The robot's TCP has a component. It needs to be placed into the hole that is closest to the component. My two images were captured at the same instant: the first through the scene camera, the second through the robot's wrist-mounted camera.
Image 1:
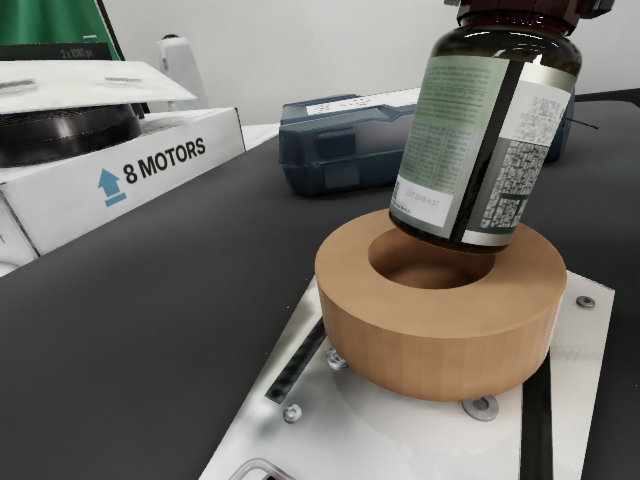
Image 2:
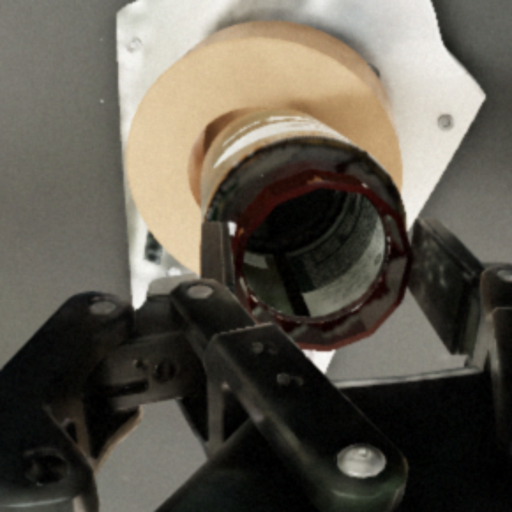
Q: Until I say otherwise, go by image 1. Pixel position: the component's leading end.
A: (443, 232)
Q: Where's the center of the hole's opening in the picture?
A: (428, 251)
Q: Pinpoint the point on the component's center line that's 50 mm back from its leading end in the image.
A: (474, 139)
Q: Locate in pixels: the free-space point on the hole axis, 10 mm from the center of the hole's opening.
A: (428, 236)
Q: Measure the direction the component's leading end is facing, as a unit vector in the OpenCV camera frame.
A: [-0.18, 0.91, 0.36]
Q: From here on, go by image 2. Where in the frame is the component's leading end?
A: (273, 179)
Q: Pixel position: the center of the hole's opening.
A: (259, 177)
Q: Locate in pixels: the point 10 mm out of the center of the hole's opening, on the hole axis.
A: (256, 187)
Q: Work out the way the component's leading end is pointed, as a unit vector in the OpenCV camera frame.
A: [-0.03, -0.12, 0.99]
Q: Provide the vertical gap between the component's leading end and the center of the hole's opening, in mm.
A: 9.9 mm
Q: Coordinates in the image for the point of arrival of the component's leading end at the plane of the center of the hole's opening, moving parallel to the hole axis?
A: (276, 170)
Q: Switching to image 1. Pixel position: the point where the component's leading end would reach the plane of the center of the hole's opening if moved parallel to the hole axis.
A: (442, 248)
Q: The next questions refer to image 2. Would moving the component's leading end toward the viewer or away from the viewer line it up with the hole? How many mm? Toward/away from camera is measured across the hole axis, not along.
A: Away, 6.4 mm
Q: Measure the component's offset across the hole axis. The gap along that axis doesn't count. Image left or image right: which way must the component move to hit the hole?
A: Image left
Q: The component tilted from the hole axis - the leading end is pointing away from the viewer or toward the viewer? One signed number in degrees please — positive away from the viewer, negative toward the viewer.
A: +17
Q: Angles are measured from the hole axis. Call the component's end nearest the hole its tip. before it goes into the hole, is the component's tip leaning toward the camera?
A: no
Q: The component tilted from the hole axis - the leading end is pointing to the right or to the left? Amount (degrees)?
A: Left, 10 degrees
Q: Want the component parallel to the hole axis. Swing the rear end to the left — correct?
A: Yes
